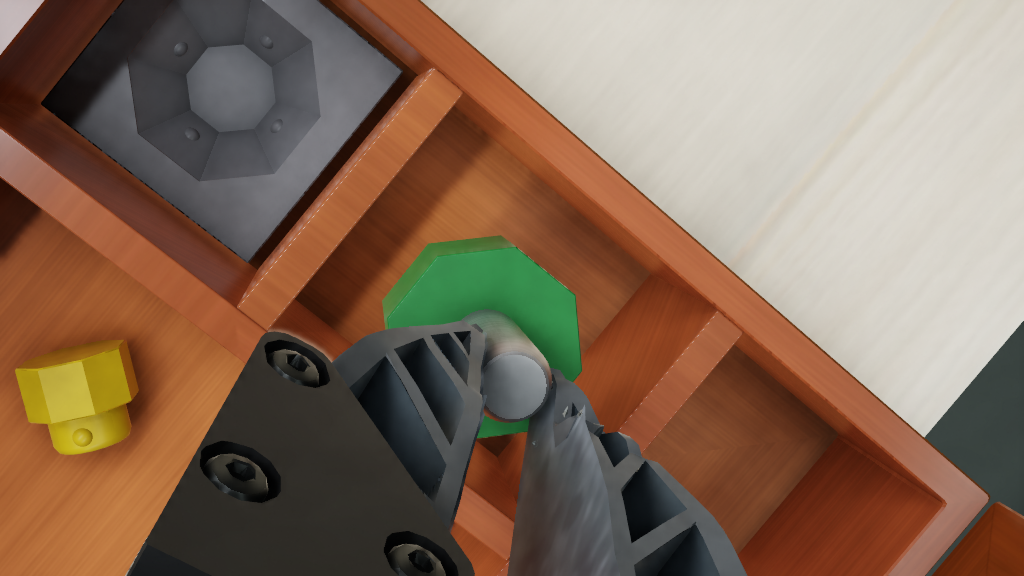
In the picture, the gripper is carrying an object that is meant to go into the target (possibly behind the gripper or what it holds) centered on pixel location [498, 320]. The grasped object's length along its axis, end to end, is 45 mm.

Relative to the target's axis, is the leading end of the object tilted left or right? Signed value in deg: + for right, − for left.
-0.9
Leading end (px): (473, 325)
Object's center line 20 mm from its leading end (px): (488, 348)
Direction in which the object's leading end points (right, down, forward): [-0.15, -0.15, 0.98]
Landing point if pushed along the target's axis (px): (471, 321)
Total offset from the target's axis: 4.8 mm
